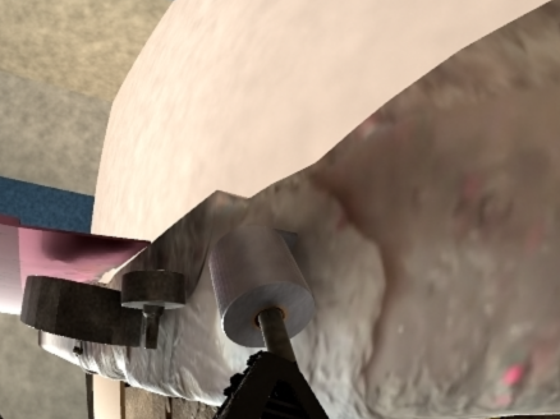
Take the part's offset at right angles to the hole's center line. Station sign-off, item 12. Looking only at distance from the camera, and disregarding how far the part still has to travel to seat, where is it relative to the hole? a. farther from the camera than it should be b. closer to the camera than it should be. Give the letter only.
b
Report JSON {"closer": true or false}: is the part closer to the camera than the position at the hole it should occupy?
{"closer": true}
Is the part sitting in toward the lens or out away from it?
in
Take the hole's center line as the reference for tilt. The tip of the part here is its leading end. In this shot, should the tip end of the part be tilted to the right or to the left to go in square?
It should be tilted to the left.
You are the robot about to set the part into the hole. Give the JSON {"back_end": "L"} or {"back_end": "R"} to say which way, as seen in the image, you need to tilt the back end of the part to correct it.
{"back_end": "R"}
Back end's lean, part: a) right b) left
b
